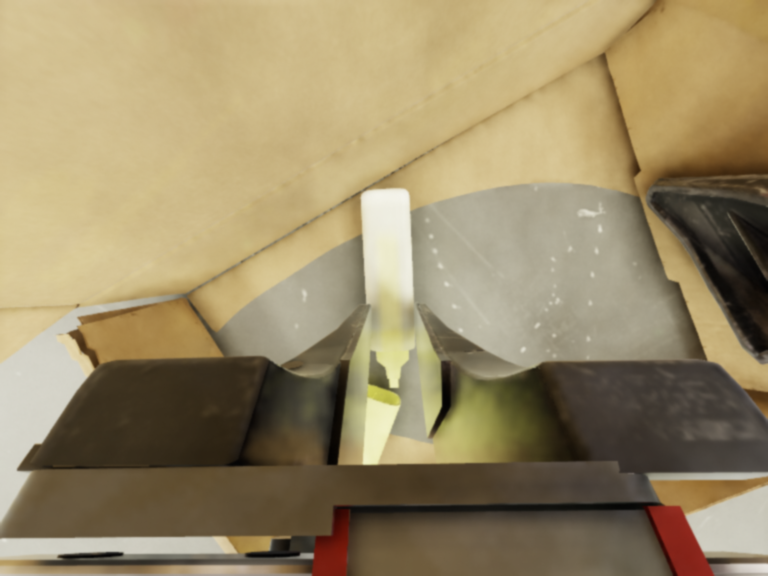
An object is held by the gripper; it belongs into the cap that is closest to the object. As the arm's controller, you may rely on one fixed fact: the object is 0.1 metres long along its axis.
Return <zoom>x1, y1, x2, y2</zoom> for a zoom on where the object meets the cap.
<zoom>310, 340, 460, 490</zoom>
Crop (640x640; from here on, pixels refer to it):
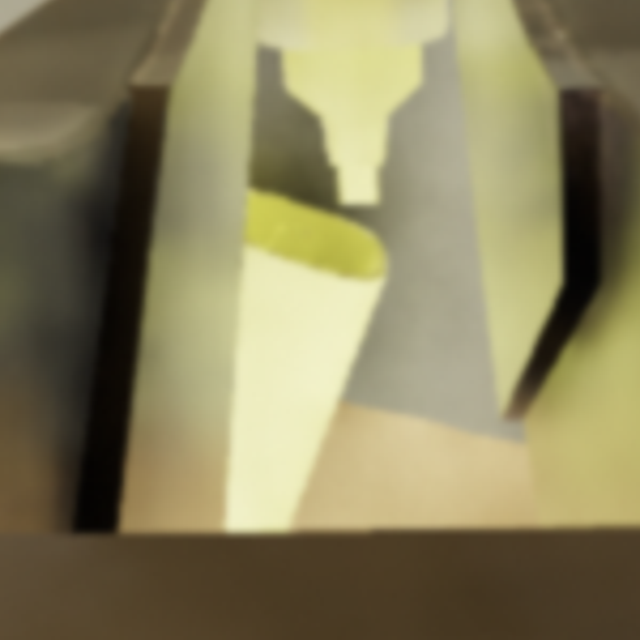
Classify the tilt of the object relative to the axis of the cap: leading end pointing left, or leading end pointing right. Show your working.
Leading end at (358, 201)
20 mm back along its center line: (351, 48)
If it were straight, that would be at (412, 56)
The difference has a component of 59.7 px left
At about 8.33 px/mm, that's 59.7 / 8.33 = 7.2 mm
Its tail end leans asin(7.2 / 20) = 21° that way, so its leading end points right
=> right
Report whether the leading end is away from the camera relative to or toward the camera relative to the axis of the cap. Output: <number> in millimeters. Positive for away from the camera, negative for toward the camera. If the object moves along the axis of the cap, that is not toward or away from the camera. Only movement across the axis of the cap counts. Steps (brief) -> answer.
Leading end at (358, 201), cap at (303, 233)
Gap along the axis ≈ 11.7 mm
Pushed straight in, it lands at (328, 284)
Its miss has a component of 37.4 px toward the camera
Scale that way ≈ 3.92 px/mm
Offset = 37.4 / 3.92 = 9.5 mm
=> -9.5
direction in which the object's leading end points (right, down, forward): [0.05, 0.98, 0.17]
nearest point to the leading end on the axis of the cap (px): (331, 154)
